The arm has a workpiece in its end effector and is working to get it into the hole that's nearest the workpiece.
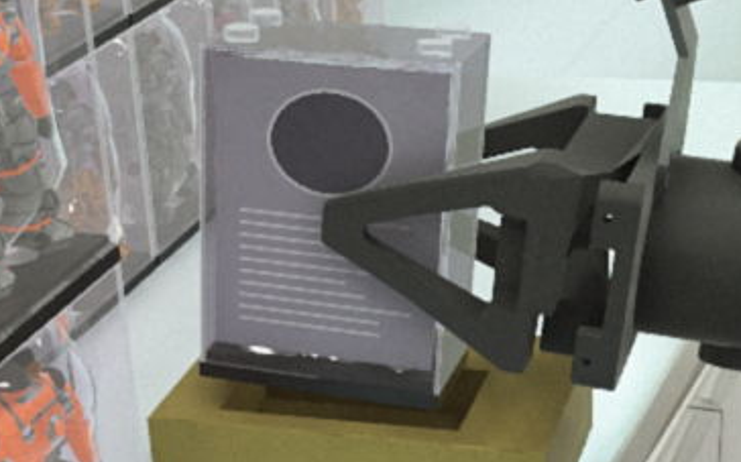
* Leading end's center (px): (334, 367)
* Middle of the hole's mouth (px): (354, 390)
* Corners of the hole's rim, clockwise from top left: (262, 353), (489, 370), (458, 430), (218, 409)
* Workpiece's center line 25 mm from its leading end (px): (337, 301)
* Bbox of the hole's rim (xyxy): [218, 353, 489, 430]
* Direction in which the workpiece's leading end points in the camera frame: [0.01, 0.89, 0.46]
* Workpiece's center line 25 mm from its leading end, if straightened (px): (331, 302)
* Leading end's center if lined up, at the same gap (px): (353, 372)
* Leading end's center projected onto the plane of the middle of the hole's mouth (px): (335, 385)

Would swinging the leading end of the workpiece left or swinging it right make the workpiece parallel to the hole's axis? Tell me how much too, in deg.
5° right

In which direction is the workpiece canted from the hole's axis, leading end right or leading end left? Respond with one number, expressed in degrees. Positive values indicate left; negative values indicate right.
5

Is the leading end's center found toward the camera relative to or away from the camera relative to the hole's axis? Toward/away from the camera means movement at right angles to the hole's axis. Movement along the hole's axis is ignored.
Away

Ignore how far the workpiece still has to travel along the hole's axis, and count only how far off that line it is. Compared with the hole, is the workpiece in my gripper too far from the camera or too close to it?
It's too far from the camera.

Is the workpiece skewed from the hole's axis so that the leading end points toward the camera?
Yes

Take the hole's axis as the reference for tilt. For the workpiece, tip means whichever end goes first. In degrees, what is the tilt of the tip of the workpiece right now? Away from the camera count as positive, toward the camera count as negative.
-2°

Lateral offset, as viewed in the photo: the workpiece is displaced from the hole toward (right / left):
Left

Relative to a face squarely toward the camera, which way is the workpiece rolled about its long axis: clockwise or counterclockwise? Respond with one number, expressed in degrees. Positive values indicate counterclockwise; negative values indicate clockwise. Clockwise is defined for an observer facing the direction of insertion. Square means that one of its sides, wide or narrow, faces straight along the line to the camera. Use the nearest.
-16
